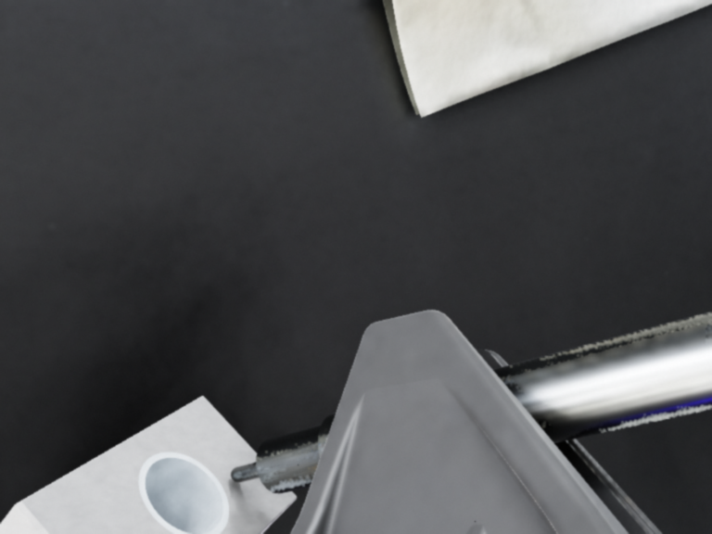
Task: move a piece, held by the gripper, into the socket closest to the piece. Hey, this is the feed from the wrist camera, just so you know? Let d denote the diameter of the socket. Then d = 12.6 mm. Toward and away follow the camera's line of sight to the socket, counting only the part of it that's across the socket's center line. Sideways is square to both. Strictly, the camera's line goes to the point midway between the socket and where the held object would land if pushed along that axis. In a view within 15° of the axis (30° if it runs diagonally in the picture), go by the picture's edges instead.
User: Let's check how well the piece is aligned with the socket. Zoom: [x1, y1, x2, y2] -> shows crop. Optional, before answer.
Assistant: [70, 224, 380, 534]
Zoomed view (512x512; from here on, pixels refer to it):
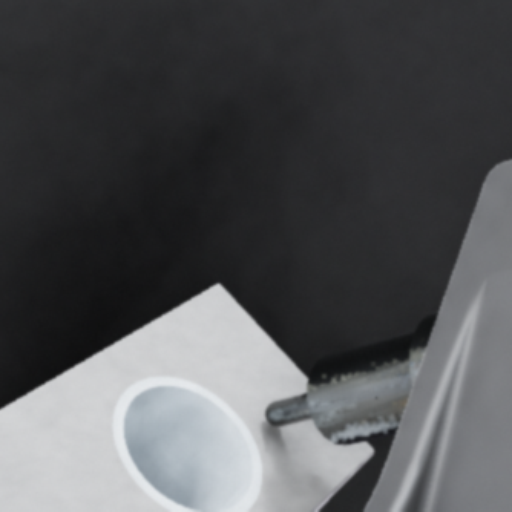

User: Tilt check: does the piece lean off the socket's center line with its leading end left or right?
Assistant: Left

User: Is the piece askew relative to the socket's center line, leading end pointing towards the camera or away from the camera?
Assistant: Away

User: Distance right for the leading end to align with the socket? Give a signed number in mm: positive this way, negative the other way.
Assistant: -3.3

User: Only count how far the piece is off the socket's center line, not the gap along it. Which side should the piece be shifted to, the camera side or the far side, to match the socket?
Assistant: The camera side, 9.1 mm.
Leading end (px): [269, 415]
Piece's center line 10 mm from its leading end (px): [346, 397]
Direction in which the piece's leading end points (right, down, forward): [-0.76, 0.31, 0.58]
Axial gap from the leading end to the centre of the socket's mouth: 0.8 mm
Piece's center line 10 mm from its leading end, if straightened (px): [331, 347]
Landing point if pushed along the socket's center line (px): [264, 420]
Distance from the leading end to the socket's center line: 9.6 mm
